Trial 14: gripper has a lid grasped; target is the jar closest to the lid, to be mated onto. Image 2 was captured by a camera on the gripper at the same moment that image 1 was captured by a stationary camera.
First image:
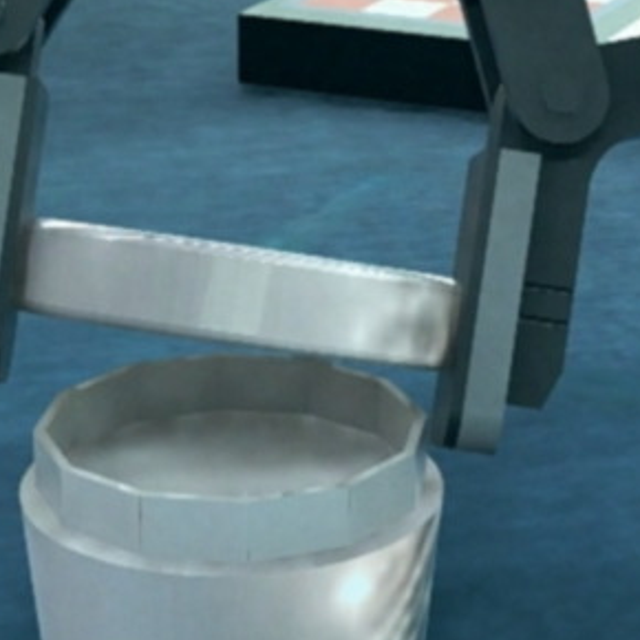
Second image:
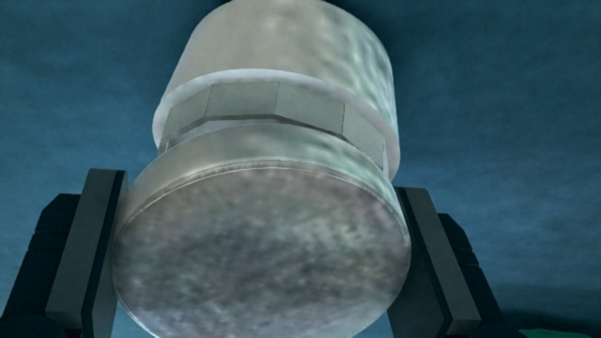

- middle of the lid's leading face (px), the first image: x=230, y=339
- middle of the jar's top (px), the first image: x=232, y=422
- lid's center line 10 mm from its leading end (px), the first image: x=241, y=261
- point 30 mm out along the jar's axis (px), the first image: x=229, y=197
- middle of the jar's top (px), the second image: x=270, y=187
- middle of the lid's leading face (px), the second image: x=261, y=234
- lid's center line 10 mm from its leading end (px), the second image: x=264, y=272
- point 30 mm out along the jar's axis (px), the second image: x=247, y=324
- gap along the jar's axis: 11 mm
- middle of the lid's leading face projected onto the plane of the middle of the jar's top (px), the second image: x=269, y=187
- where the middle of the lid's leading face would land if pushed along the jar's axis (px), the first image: x=231, y=422
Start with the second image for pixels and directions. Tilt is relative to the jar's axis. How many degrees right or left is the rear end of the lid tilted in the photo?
9.2° right.
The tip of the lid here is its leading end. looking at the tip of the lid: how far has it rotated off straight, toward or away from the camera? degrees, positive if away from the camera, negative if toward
+19.0°
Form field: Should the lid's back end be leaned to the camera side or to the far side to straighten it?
The back end should be leaned 19.0° to the far side.
